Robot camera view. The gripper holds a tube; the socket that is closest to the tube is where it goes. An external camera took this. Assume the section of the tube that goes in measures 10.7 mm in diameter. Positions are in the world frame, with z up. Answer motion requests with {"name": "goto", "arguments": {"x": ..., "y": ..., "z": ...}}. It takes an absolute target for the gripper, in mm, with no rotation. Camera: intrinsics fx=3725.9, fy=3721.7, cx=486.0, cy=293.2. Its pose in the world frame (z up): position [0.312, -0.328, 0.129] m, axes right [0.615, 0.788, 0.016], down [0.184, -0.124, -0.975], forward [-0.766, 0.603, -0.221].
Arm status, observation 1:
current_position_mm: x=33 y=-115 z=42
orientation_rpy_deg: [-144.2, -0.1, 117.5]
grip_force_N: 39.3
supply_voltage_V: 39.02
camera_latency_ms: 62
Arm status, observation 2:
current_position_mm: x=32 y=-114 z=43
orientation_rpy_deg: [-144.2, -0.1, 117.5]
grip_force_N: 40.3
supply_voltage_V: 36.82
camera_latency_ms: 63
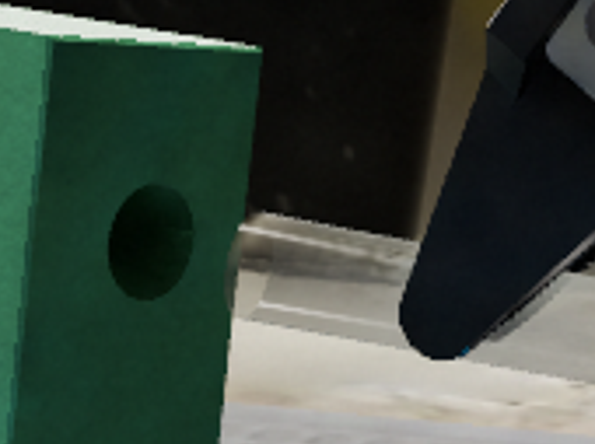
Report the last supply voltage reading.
36.82 V
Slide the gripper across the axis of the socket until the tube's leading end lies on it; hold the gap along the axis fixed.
{"name": "goto", "arguments": {"x": 32, "y": -114, "z": 43}}
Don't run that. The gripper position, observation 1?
x=33 y=-115 z=42
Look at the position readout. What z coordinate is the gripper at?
43
